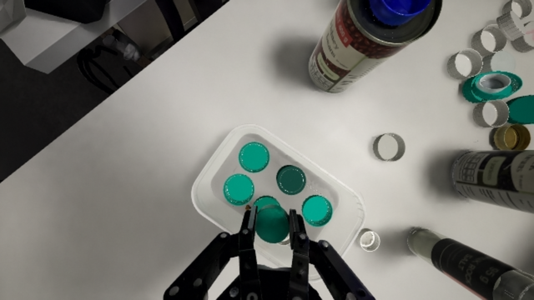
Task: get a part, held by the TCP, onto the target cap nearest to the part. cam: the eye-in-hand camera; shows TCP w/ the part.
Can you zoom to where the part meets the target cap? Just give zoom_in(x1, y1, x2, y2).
zoom_in(230, 180, 330, 280)
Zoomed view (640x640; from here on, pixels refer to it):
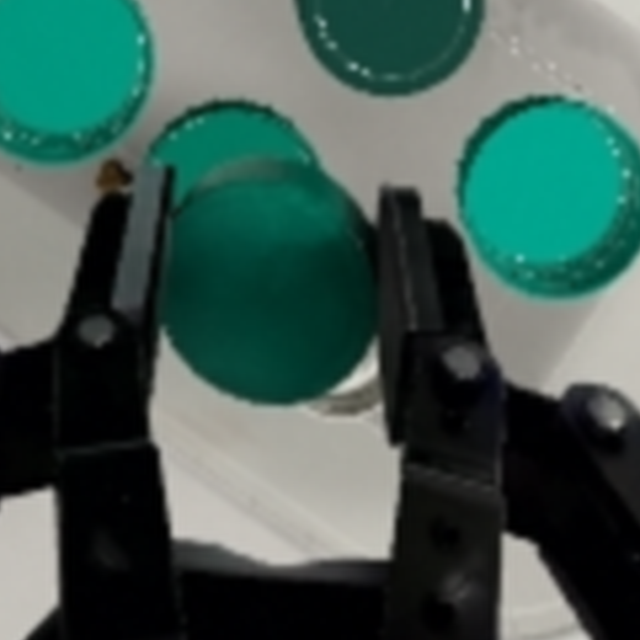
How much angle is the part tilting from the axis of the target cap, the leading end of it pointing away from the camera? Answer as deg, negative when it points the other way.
0
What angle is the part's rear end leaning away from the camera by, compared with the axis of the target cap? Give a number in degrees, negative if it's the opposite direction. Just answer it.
0
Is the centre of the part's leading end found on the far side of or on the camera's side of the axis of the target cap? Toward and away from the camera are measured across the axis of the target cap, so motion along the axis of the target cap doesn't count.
Far side
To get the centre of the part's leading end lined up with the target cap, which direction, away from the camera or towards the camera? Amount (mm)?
3.9 mm towards
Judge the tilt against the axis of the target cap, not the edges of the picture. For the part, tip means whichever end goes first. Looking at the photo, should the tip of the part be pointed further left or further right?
It should be pointed further left.
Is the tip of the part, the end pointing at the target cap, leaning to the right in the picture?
Yes
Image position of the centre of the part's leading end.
[272, 266]
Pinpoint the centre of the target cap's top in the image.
[230, 206]
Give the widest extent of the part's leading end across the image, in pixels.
230
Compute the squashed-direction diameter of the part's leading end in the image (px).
209
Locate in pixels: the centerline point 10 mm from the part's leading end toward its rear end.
[263, 292]
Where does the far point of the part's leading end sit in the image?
[286, 378]
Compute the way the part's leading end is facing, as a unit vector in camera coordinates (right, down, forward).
[0.21, -0.03, 0.98]
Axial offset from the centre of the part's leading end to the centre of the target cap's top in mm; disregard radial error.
Hard to tell at this size: about 17 to 42 mm. A closer look would settle it.
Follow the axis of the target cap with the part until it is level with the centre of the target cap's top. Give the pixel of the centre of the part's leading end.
[265, 220]
